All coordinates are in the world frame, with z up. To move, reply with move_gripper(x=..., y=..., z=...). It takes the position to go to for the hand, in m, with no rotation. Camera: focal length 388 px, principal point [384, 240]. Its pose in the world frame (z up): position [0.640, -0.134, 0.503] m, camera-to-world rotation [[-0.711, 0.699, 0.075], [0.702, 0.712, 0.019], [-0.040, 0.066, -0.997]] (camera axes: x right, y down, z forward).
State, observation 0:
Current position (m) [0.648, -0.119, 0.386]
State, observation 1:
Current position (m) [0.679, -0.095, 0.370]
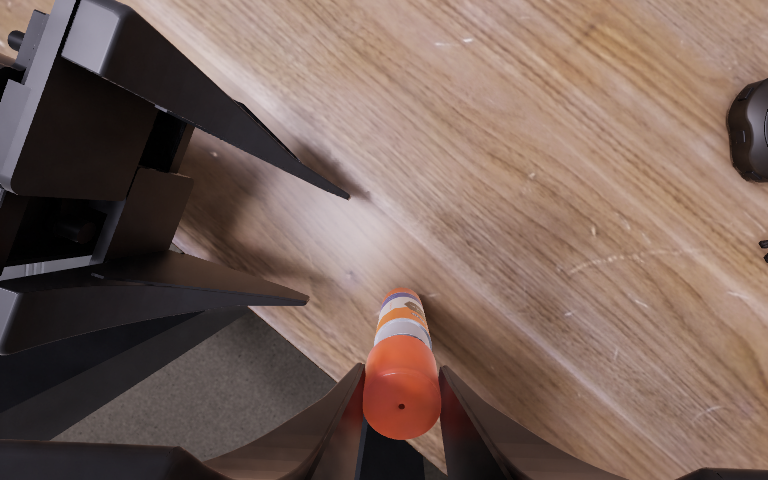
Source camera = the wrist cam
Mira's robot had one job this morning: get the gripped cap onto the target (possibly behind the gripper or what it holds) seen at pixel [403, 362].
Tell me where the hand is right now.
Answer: [0.679, -0.095, 0.370]
